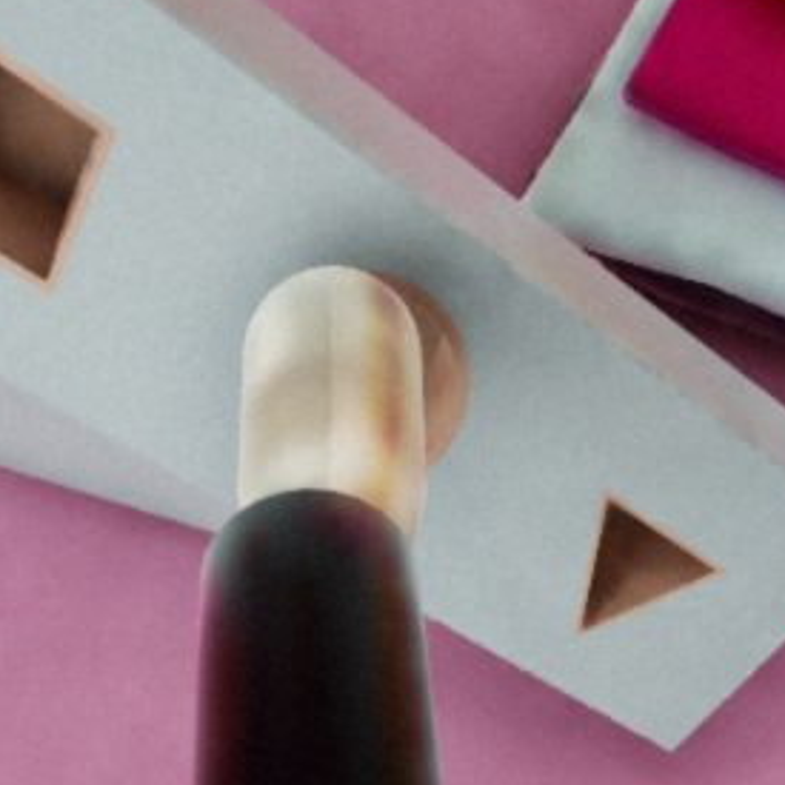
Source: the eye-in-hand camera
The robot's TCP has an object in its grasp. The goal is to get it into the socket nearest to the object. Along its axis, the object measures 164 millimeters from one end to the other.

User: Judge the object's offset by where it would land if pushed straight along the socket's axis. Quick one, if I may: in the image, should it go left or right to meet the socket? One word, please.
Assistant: right
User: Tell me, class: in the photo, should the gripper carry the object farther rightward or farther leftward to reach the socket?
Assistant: It should carry it farther rightward.
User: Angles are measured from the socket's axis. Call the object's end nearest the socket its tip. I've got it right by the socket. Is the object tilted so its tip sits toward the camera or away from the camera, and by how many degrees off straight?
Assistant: Tip toward the camera, 2°
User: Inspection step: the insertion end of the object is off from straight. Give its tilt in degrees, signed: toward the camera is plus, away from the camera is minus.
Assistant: 2°
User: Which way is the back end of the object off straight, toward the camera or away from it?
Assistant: Away from the camera, by 2°.
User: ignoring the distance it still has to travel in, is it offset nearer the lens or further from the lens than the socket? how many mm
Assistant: nearer the lens, 12 mm
